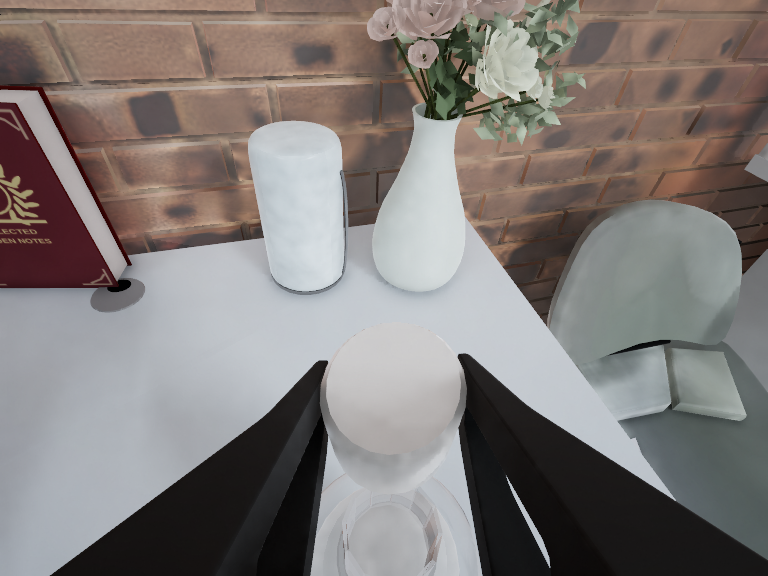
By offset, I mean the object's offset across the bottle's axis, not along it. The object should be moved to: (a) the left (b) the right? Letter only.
b

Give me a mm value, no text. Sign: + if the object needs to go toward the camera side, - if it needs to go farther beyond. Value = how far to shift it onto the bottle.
17.7

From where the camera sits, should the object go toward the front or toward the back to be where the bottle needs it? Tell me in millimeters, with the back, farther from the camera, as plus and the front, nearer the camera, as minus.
-17.7 mm

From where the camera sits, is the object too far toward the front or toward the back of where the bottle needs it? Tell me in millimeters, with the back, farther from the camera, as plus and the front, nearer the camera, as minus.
+17.7 mm

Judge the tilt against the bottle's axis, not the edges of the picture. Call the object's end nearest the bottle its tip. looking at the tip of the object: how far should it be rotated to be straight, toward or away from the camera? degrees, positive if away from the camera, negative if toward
-9°

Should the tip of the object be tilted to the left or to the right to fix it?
The tip should be tilted to the left.
